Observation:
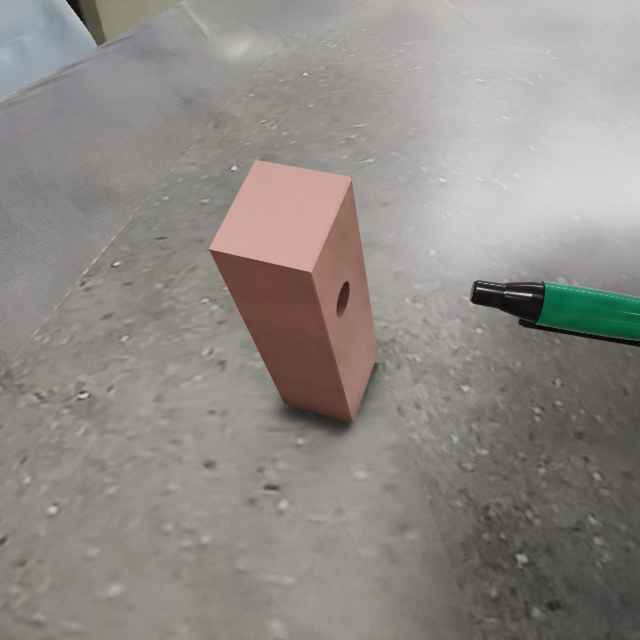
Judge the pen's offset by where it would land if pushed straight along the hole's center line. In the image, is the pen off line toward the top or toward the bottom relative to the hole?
Toward the top
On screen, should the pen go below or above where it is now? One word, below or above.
below
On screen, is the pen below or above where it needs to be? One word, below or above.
above
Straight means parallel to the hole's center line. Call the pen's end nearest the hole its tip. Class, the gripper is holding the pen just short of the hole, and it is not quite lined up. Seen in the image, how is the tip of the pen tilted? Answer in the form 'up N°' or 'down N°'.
down 3°
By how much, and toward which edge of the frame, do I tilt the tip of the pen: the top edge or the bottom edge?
3° toward the top edge
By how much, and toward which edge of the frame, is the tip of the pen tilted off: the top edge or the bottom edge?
3° toward the bottom edge
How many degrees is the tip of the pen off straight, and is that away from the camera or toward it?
12°, toward the camera
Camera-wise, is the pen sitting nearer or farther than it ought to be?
farther
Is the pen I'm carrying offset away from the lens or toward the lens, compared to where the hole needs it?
It's offset away from the lens.
